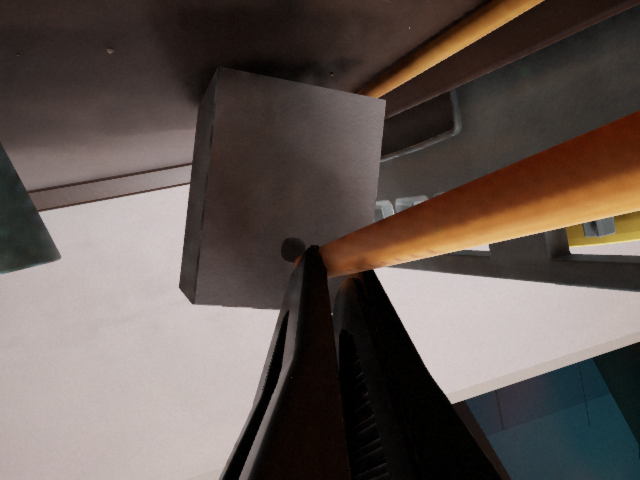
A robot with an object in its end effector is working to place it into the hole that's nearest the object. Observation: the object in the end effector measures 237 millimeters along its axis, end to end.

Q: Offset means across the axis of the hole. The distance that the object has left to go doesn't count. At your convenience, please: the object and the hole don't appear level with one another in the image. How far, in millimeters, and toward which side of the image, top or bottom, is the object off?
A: Toward the bottom, 4.1 mm
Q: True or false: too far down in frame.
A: True
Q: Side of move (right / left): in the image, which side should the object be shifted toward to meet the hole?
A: Right
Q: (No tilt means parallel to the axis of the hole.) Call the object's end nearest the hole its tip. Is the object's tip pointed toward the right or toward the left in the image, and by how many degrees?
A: Toward the right, 2°
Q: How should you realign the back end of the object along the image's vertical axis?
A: Tilt it down
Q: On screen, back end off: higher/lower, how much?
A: Higher, 8°
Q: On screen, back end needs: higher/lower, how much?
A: Lower, 8°
